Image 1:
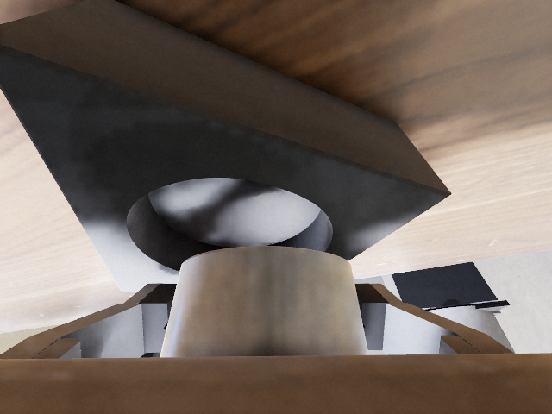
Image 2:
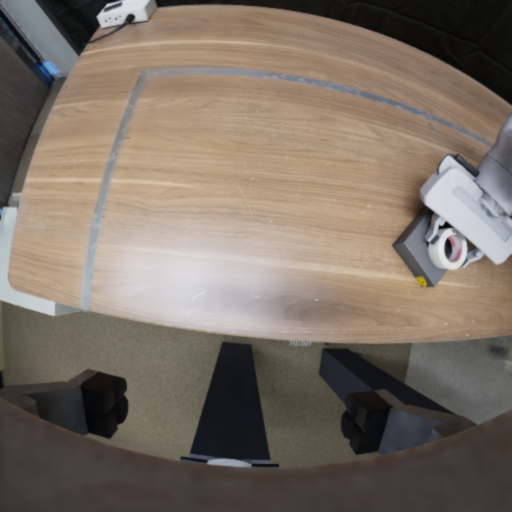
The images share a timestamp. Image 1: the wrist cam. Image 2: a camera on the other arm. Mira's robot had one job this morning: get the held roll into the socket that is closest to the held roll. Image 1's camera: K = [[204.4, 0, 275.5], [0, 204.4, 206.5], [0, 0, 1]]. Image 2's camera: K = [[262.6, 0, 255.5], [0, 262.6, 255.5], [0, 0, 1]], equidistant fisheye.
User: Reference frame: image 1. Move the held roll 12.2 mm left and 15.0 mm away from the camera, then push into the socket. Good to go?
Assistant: No. That move goes the wrong way. Swing the held roll's rear end 7° toward the camera, pivoting on its leading end. Shift the held roll 12.2 mm left and 15.0 mm toward the camera. Then push it straight in.
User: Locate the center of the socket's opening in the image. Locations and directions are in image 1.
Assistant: x=236, y=247
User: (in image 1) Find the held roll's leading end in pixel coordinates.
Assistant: x=267, y=273
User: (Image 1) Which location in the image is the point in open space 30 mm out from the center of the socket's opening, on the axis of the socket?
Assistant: x=228, y=344
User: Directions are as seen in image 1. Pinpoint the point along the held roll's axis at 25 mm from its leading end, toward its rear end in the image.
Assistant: x=266, y=345
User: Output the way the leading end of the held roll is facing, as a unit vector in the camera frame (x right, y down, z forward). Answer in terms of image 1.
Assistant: [-0.02, -0.85, 0.52]
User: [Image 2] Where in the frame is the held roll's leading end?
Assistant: x=443, y=249
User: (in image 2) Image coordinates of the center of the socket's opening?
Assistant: x=439, y=238
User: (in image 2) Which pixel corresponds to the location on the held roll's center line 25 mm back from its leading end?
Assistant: x=452, y=248
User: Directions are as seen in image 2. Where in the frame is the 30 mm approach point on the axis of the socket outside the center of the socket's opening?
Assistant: x=451, y=235
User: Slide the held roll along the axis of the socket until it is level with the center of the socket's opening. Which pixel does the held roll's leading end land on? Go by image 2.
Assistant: x=441, y=249
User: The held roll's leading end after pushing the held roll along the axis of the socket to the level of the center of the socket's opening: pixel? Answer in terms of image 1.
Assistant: x=266, y=264
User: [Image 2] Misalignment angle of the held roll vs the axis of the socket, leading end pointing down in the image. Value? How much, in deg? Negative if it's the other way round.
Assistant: -5
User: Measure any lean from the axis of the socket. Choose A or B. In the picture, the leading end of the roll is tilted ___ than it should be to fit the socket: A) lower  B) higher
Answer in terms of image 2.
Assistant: B
